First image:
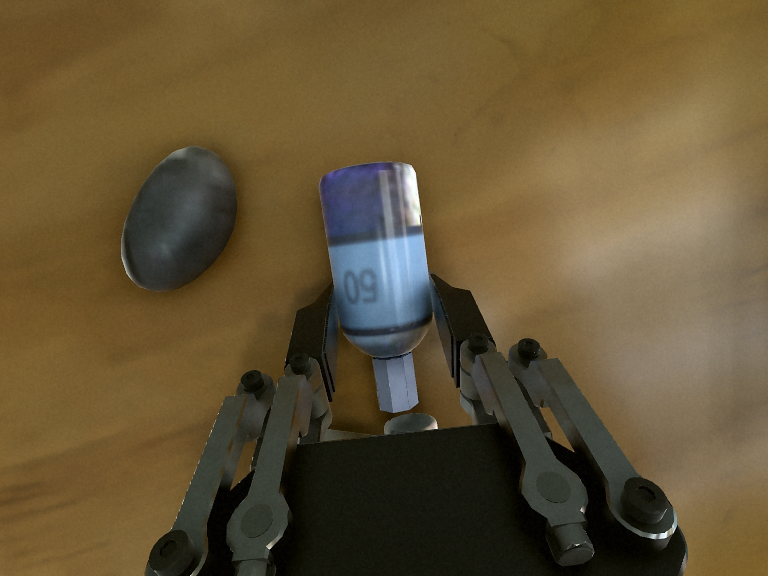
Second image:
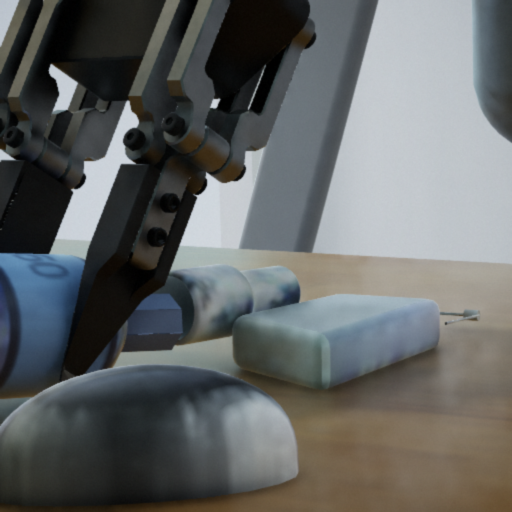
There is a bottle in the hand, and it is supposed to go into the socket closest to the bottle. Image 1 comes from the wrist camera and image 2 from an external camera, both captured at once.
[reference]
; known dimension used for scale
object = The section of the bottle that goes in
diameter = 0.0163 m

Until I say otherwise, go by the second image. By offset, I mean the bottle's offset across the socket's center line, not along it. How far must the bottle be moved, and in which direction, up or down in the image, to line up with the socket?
4 mm up
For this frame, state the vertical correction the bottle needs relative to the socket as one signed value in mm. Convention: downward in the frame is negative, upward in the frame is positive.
+4 mm
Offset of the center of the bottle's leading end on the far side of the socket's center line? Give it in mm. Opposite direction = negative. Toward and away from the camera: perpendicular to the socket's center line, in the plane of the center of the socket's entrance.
-3
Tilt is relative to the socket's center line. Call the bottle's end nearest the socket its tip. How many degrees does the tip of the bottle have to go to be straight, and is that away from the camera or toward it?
1.5°, toward the camera
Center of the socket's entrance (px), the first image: (409, 422)
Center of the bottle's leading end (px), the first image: (398, 403)
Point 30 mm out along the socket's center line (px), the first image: (400, 351)
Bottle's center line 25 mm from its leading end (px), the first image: (390, 346)
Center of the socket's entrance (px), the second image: (171, 308)
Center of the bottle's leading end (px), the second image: (162, 322)
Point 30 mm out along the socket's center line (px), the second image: (95, 320)
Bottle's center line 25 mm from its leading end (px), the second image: (98, 323)
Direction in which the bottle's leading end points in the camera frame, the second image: [0.67, 0.01, 0.74]
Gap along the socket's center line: 8 mm
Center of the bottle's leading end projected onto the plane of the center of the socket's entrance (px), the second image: (180, 319)
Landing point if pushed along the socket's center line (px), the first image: (400, 420)
